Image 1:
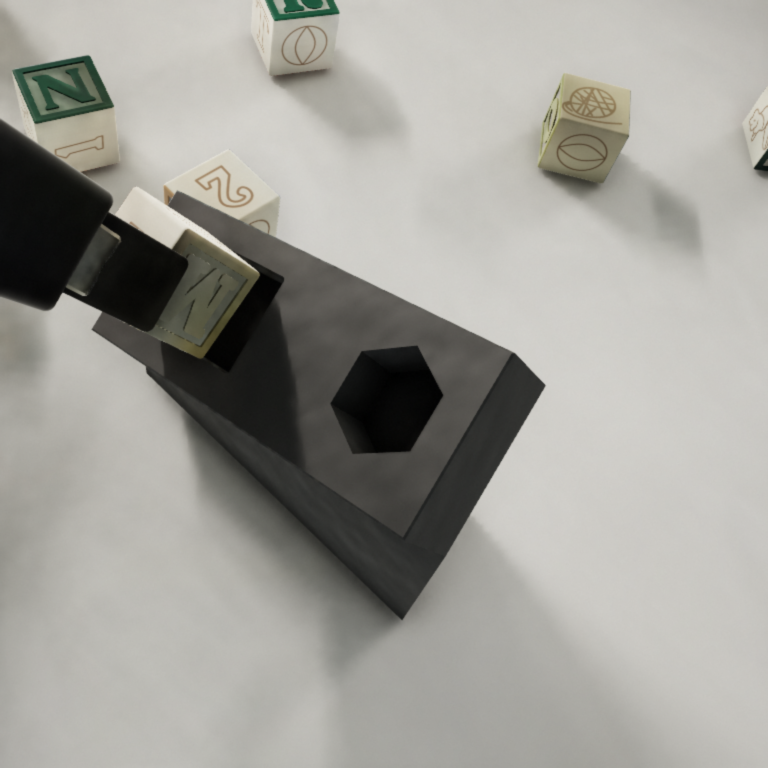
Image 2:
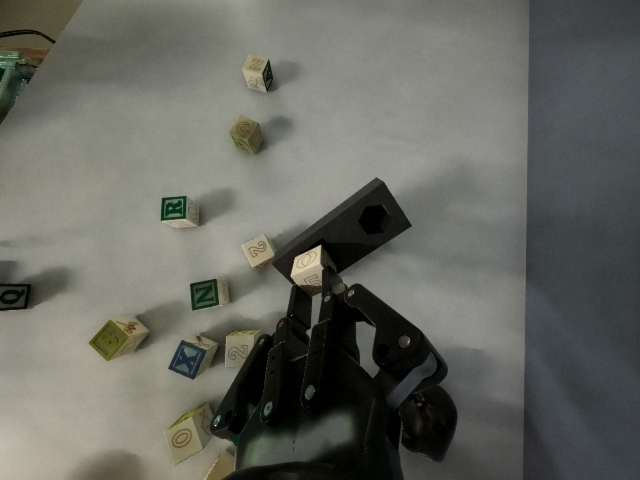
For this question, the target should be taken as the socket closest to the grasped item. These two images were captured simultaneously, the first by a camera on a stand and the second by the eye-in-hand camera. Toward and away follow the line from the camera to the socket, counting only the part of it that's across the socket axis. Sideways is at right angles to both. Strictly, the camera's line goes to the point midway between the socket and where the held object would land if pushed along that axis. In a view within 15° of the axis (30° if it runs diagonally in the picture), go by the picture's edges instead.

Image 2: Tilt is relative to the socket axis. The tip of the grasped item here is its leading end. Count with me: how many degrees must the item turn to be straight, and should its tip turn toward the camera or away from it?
5 degrees, away from the camera.
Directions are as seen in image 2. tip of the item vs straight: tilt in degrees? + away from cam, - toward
-5°
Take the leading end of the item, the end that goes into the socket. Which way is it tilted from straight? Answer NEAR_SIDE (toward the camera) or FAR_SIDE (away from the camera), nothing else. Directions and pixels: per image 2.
NEAR_SIDE
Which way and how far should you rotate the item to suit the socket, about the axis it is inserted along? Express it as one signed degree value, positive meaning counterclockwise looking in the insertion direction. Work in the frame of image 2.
+8°
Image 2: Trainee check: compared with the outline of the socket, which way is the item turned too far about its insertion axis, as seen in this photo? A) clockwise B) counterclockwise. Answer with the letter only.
A
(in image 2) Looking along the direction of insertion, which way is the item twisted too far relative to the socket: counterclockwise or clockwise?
clockwise
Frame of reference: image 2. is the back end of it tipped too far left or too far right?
left
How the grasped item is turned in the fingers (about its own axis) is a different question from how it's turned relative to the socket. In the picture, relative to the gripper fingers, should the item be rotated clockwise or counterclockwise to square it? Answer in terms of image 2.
It should be rotated counterclockwise.
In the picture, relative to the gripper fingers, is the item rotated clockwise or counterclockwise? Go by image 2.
It's rotated clockwise.
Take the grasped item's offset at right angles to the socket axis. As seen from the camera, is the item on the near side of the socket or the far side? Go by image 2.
far
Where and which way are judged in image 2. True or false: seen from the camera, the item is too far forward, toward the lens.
False
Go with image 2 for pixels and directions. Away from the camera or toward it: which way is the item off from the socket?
away
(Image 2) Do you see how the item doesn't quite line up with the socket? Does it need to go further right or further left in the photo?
It needs to go further right.
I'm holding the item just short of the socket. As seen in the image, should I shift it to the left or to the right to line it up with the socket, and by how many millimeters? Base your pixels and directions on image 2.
To the right, 3.5 mm
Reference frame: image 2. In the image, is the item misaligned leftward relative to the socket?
Yes
